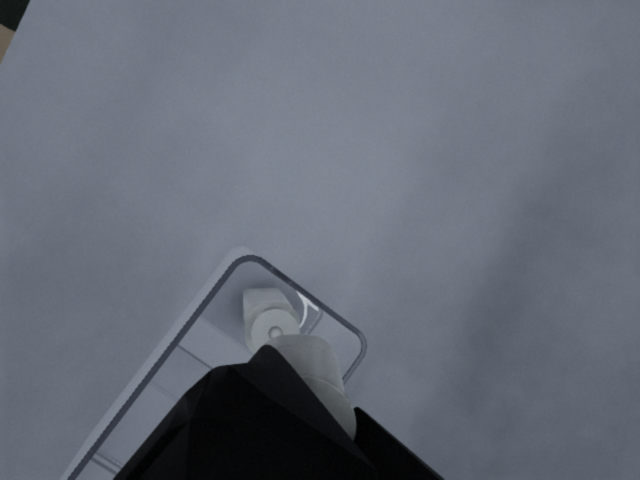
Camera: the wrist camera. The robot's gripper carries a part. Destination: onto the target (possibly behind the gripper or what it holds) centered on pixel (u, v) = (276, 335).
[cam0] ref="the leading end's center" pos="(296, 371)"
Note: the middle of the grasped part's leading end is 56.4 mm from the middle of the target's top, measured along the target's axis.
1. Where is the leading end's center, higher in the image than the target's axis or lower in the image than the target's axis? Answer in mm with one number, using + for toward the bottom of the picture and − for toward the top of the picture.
-2

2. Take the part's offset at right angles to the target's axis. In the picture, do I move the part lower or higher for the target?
Move it lower in the picture.

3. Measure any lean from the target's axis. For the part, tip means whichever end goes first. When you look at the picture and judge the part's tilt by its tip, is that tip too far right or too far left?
The tip is too far right.

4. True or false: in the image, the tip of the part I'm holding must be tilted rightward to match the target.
False

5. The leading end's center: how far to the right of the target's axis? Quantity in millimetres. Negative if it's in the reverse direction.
0

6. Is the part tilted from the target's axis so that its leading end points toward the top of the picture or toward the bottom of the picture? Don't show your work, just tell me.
up

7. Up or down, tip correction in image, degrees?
Down 13°
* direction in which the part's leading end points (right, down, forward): [-0.06, -0.25, 0.97]
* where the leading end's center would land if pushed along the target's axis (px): (276, 330)
